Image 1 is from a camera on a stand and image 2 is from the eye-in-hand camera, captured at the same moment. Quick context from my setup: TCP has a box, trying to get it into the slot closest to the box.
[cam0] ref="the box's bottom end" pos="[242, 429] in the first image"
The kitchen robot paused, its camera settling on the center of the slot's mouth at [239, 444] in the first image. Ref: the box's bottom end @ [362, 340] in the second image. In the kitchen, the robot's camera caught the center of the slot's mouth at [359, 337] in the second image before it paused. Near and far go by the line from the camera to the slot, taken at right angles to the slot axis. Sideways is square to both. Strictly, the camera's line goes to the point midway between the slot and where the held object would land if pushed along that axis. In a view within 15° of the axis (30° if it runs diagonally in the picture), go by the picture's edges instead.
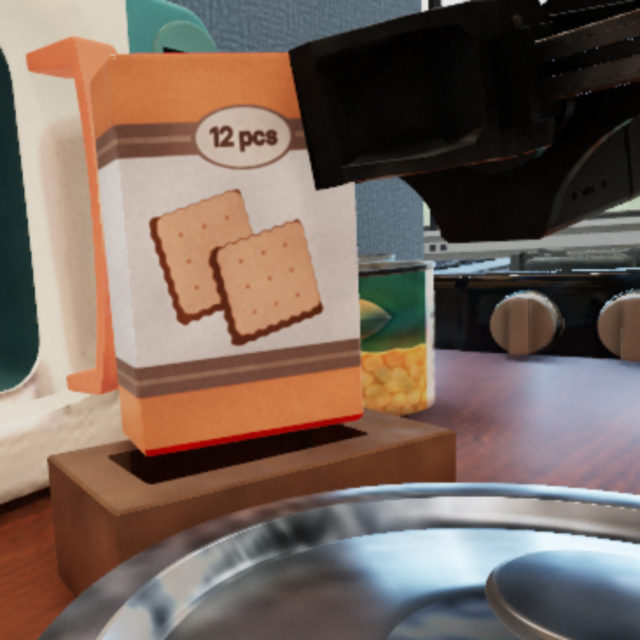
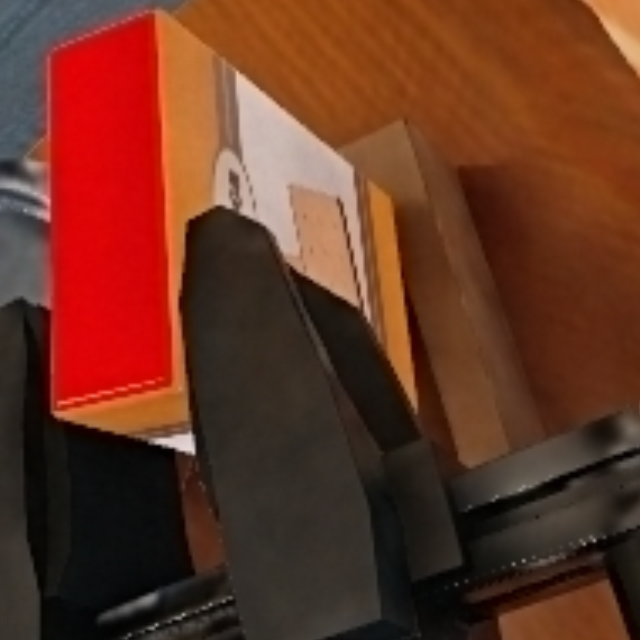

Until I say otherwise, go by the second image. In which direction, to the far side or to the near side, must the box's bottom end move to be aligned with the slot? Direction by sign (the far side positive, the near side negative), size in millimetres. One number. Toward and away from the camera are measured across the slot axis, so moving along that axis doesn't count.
2.1

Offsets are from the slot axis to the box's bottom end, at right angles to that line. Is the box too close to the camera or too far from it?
Too close

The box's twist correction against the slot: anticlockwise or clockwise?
The twist correction is anticlockwise.

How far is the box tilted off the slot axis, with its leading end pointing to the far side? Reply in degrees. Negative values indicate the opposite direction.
-0.8
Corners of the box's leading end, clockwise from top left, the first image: [122, 436], [322, 403], [365, 421], [144, 459]
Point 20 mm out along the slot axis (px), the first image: [234, 349]
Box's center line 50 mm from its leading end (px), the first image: [226, 185]
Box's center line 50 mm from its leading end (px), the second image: [208, 258]
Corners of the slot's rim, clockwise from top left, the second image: [272, 229], [375, 182], [460, 461], [342, 501]
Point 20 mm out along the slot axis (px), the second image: [308, 311]
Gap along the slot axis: 2.8 mm
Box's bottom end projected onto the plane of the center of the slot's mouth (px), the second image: [369, 343]
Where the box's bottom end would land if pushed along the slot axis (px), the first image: [243, 441]

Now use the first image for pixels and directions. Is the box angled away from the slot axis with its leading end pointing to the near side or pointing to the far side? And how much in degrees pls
Far side, 0.6 degrees
